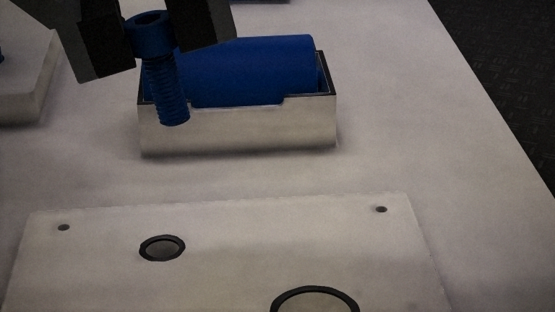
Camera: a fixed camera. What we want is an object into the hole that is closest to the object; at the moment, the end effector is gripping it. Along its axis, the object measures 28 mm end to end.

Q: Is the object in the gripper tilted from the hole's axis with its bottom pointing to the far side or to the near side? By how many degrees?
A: 2 degrees to the near side
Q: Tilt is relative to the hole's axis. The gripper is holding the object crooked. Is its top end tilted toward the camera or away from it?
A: away
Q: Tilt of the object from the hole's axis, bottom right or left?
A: Right
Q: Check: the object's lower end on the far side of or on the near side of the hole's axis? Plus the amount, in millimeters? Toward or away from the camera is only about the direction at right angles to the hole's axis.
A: 6.2 mm to the far side
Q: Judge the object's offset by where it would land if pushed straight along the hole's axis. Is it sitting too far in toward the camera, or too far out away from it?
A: Too far out away from it
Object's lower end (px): (175, 119)
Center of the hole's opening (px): (162, 247)
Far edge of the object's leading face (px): (174, 113)
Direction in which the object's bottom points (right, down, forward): [0.20, 0.87, 0.46]
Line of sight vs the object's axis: 66 degrees
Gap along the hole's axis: 35.0 mm
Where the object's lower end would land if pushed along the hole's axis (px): (184, 233)
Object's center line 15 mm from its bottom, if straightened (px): (171, 66)
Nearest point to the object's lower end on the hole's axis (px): (151, 132)
